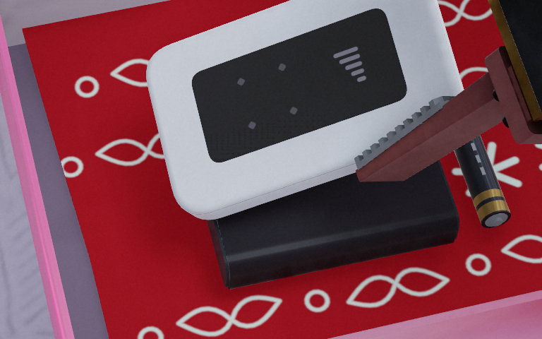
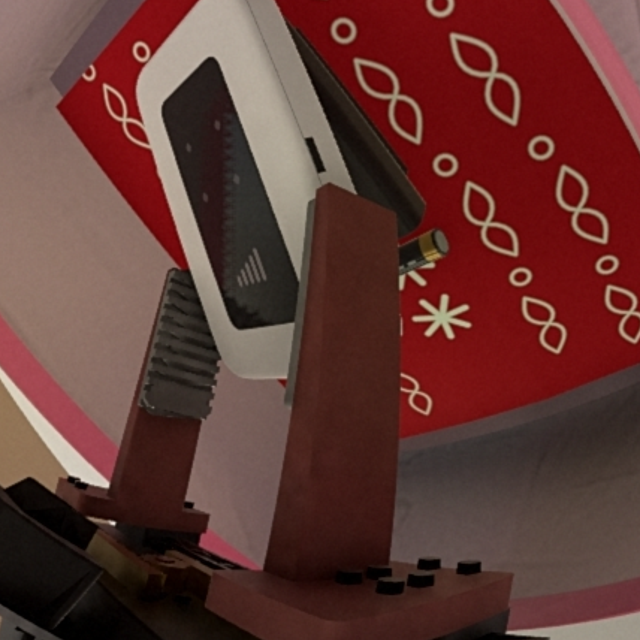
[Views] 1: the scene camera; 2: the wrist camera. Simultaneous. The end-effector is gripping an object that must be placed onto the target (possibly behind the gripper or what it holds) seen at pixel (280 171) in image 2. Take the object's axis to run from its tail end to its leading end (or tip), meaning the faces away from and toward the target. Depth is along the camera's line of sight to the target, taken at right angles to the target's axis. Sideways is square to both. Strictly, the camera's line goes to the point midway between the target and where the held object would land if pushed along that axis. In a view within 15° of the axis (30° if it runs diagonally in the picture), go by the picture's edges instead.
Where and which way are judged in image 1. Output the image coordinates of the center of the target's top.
[322, 170]

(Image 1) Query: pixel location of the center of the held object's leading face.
[310, 98]

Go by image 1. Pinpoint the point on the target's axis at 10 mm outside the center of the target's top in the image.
[324, 153]

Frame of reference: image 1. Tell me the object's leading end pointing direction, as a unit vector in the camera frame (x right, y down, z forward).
[0.31, 0.24, 0.92]

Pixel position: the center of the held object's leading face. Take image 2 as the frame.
[267, 189]

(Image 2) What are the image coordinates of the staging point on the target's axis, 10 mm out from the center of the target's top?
[267, 186]

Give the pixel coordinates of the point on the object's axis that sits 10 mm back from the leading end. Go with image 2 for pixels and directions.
[237, 196]

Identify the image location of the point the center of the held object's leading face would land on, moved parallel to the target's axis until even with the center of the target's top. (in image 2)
[301, 148]

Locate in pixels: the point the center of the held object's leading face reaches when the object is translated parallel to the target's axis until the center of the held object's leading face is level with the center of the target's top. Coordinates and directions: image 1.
[306, 142]

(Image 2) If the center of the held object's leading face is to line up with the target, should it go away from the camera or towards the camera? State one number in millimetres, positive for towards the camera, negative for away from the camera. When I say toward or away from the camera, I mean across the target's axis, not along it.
-11.9

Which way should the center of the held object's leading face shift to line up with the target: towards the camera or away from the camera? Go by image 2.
away

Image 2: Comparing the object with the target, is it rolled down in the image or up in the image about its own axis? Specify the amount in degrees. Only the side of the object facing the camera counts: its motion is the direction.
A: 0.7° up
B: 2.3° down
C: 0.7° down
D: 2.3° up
B

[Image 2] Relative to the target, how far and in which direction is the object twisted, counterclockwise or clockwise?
It's twisted 2.3° clockwise.

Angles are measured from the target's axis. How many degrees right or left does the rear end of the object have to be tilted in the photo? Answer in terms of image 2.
25.7° right.

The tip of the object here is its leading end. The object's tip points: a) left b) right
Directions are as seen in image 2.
b
